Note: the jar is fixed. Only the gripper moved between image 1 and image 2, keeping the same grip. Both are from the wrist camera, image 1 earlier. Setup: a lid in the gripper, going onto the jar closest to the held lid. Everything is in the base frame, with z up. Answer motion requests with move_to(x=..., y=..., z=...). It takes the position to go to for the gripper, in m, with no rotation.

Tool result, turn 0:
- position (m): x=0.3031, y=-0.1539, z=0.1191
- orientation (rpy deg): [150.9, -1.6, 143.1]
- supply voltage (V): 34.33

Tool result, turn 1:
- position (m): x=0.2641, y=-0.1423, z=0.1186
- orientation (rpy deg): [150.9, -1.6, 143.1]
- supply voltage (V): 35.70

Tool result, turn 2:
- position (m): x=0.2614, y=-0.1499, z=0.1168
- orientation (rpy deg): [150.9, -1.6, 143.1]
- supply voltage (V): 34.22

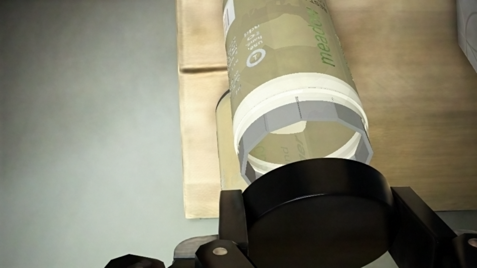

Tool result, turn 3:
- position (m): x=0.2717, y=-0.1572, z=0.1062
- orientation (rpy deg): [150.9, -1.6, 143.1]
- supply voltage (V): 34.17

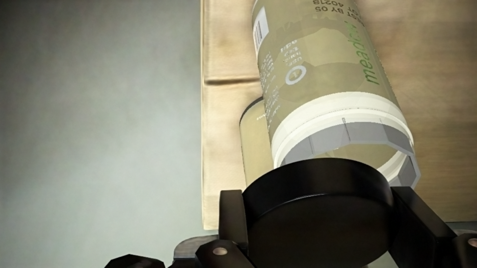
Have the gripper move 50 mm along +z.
move_to(x=0.2717, y=-0.1572, z=0.1562)
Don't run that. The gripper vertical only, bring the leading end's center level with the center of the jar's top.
move_to(x=0.2717, y=-0.1572, z=0.1038)
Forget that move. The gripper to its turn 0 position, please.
move_to(x=0.3031, y=-0.1539, z=0.1191)
